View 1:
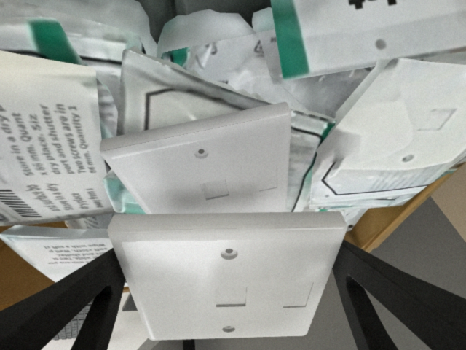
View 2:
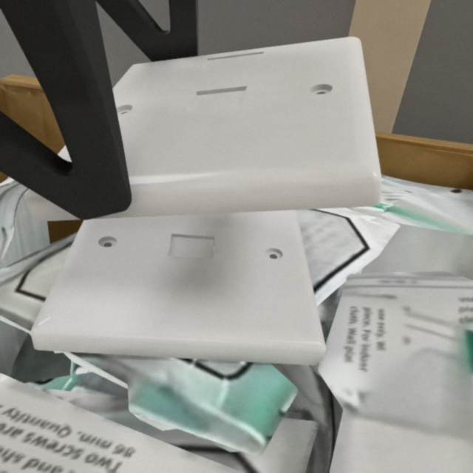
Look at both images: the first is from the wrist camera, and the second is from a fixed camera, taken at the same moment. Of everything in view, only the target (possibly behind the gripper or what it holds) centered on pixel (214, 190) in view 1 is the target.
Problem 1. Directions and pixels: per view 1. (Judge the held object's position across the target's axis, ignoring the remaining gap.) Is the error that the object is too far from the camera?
Yes
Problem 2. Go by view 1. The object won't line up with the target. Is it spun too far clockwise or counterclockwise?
It's spun 10° too far clockwise.
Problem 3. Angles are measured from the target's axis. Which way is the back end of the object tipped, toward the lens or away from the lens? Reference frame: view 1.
Toward the lens
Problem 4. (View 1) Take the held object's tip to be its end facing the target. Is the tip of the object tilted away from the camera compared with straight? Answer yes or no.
yes
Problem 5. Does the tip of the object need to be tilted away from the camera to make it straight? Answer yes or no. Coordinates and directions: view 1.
no
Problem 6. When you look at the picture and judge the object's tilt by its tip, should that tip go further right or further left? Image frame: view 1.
The tip should go further left.
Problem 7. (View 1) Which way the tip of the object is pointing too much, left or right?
It points too much to the right.
